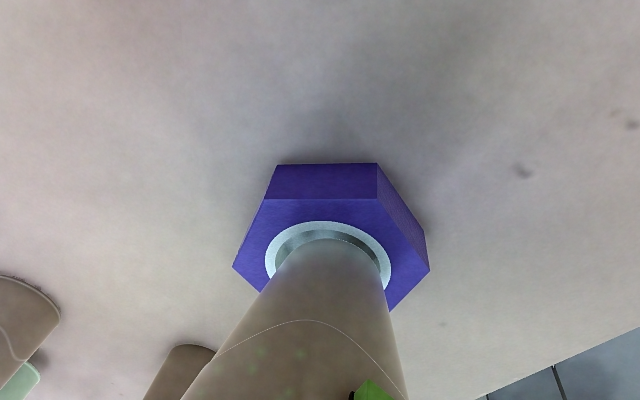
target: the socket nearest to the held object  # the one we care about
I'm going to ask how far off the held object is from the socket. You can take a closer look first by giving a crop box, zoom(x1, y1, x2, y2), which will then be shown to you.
zoom(190, 90, 500, 400)
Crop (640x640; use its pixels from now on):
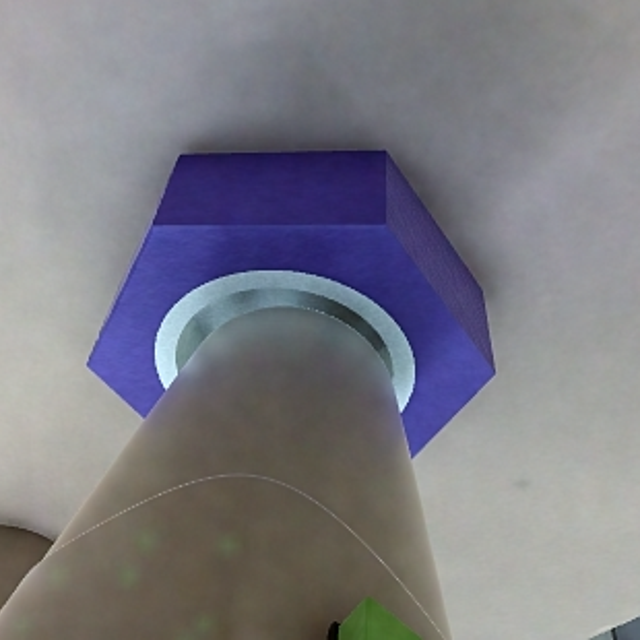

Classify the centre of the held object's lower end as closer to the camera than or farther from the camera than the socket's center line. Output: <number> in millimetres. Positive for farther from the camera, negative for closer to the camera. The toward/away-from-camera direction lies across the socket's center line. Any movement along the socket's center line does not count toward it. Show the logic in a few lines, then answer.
Leading end at (288, 404), socket at (282, 370)
Gap along the axis ≈ 13.4 mm
Pushed straight in, it lands at (292, 372)
Its miss has a component of 0.4 px farther from the camera
Scale that way ≈ 2.13 px/mm
Offset = 0.4 / 2.13 = 0.2 mm
Final answer: 0.2

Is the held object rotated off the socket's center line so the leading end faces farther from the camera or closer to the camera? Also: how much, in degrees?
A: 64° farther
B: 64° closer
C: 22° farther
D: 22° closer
C

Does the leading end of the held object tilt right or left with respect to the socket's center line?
right

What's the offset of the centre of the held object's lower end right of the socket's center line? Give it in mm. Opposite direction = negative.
3.1

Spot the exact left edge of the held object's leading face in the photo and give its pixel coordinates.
(184, 387)

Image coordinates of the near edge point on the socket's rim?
(292, 289)

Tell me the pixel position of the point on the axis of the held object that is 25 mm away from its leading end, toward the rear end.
(279, 445)

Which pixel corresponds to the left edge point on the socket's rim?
(175, 356)

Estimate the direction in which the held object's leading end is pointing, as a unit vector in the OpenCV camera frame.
[0.12, -0.25, 0.96]

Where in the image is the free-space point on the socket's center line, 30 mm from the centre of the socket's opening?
(272, 445)

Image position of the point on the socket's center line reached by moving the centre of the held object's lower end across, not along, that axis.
(278, 402)

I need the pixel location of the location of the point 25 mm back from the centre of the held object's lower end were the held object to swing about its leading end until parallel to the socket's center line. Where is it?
(280, 471)
